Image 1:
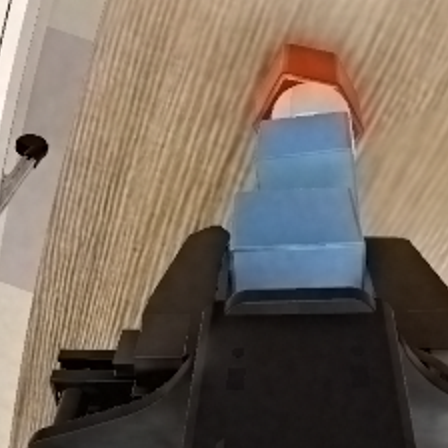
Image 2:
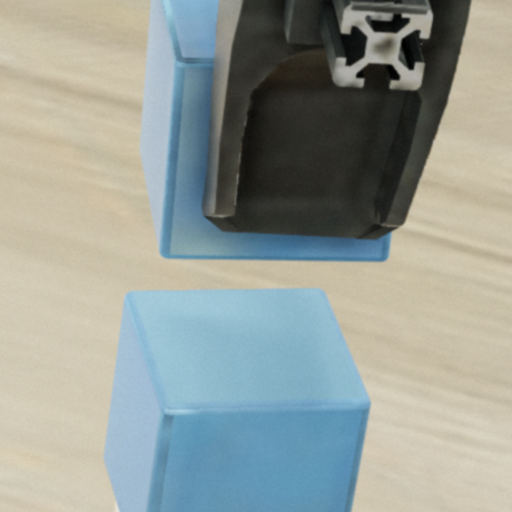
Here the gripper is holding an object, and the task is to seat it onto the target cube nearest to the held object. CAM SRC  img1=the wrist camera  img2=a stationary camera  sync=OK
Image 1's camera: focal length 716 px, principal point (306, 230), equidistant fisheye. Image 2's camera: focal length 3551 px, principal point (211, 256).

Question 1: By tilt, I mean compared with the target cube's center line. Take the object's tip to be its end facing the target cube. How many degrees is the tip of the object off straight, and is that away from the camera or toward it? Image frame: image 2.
2.8°, toward the camera

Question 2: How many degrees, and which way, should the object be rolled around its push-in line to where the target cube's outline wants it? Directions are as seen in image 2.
6.5° counterclockwise.

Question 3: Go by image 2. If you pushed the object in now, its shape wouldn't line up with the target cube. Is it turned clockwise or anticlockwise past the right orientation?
It's turned clockwise past it.

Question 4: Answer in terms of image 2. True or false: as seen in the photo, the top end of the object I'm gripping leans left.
True

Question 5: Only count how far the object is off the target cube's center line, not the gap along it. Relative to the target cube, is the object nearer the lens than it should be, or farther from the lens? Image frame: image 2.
Nearer

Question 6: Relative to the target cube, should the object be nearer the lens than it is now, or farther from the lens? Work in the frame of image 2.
Farther

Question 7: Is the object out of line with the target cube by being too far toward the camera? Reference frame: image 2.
Yes

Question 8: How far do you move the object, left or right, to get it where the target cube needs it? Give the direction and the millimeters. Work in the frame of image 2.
0.9 mm right

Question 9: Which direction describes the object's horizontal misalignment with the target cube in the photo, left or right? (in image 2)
Left

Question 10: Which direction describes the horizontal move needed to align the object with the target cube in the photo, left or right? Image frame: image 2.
Right
